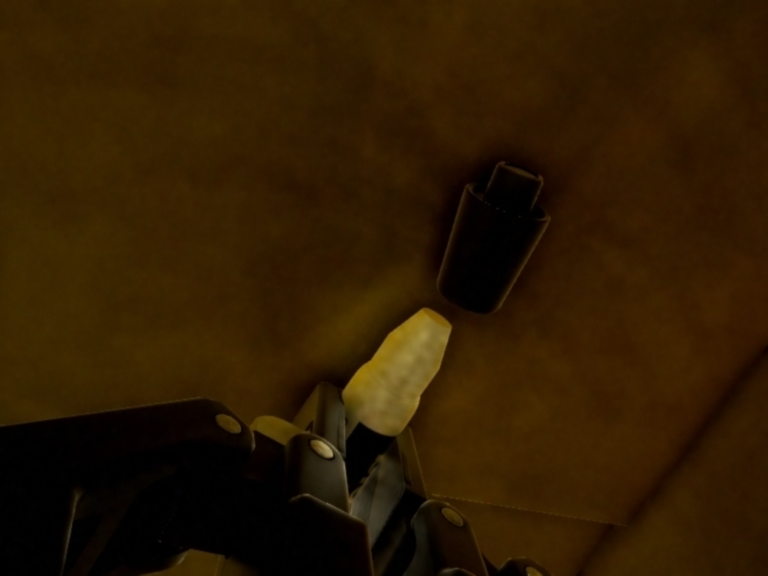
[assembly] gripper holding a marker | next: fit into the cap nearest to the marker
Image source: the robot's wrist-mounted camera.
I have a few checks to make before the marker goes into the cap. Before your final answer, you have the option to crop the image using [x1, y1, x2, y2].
[290, 190, 550, 450]
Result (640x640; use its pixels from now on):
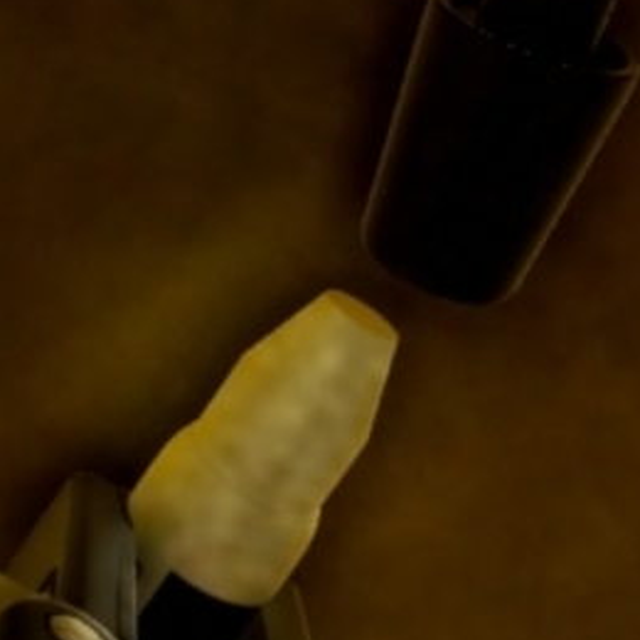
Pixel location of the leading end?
(362, 314)
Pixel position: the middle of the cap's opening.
(438, 256)
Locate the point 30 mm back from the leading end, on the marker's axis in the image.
(194, 555)
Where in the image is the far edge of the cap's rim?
(449, 227)
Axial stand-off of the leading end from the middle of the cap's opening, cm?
0.78 cm
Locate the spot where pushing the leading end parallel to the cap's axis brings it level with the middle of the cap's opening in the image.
(391, 245)
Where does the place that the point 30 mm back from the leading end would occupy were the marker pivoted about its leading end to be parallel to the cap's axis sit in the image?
(264, 554)
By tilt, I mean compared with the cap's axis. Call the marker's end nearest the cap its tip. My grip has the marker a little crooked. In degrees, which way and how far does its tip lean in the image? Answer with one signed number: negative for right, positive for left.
-12.0°
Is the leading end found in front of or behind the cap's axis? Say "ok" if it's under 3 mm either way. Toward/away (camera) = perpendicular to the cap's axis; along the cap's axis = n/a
ok
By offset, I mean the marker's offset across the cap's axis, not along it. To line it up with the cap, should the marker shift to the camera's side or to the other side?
the other side
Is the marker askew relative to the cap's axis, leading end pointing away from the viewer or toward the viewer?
Away
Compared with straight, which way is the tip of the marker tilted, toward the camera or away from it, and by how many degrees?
Away from the camera, 12.9°
